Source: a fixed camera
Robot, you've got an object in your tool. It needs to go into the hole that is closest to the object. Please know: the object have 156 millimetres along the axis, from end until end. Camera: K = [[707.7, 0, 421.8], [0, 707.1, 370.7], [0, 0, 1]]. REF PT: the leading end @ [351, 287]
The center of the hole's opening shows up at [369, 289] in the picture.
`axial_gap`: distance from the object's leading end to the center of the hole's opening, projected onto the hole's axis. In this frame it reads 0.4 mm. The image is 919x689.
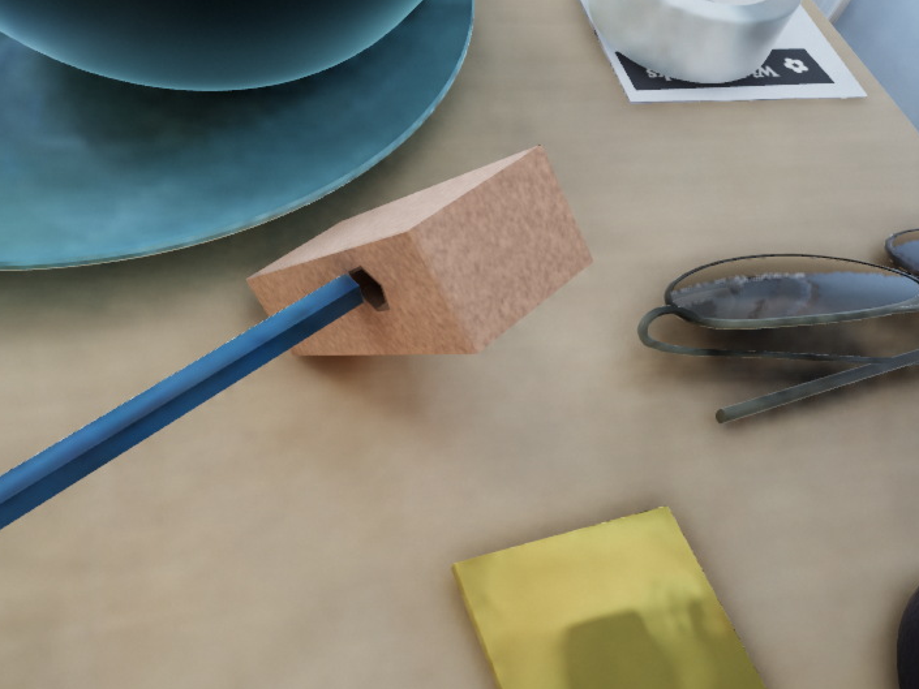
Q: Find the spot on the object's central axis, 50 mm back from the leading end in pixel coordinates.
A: [104, 437]
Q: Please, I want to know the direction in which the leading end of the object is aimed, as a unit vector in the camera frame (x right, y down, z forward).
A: [0.71, -0.51, 0.49]
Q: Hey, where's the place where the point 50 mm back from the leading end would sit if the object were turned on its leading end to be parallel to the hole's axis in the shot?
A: [109, 448]
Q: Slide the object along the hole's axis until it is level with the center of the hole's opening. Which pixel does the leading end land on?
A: [353, 286]
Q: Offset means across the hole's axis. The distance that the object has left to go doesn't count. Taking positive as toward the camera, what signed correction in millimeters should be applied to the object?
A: +5 mm
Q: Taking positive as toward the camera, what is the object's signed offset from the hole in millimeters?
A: -5 mm
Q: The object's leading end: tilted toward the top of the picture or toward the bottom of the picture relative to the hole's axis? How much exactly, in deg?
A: down, 2°
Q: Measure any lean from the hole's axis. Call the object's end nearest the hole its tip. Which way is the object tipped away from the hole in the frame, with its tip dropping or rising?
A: dropping
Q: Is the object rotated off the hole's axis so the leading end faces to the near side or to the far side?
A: far side
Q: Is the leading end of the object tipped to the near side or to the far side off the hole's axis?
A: far side
